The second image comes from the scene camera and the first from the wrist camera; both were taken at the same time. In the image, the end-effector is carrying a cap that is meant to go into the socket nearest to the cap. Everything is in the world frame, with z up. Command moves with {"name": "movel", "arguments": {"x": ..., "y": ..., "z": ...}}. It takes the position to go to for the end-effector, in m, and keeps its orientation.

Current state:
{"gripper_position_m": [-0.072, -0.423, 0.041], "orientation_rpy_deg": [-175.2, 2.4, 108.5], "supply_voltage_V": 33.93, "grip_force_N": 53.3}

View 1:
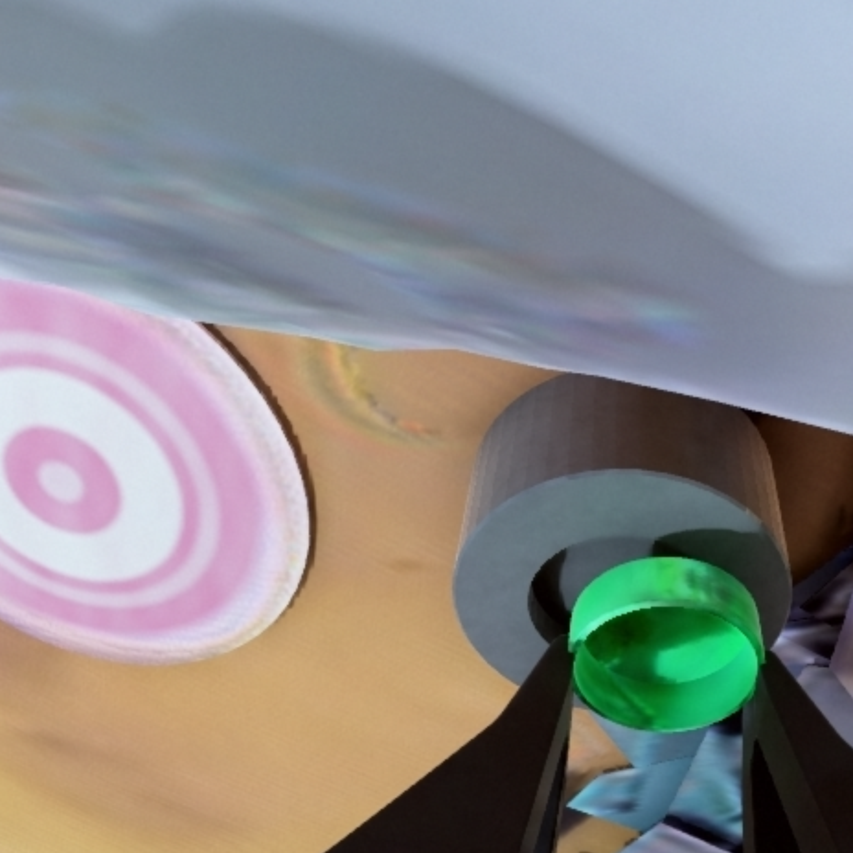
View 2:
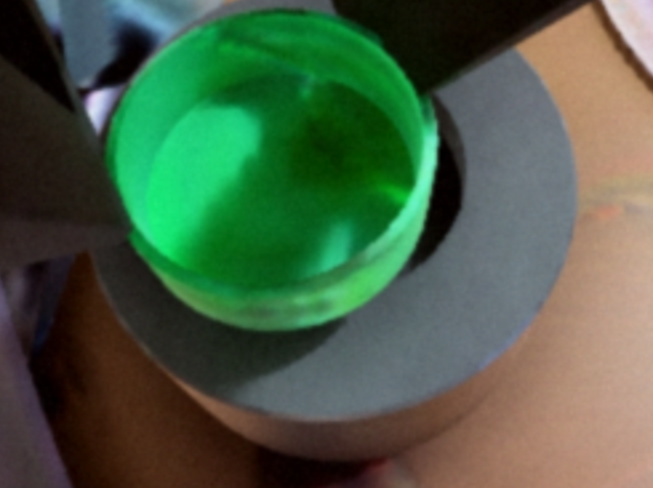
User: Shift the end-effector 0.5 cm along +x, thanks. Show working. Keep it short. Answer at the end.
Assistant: Now at [-0.072, -0.423, 0.041]
Move by [0.005, 0.000, 0.000]
x: -0.072 + 0.005 = -0.067
y: -0.423 + 0.000 = -0.423
z: 0.041 + 0.000 = 0.041
=> {"name": "movel", "arguments": {"x": -0.067, "y": -0.423, "z": 0.041}}
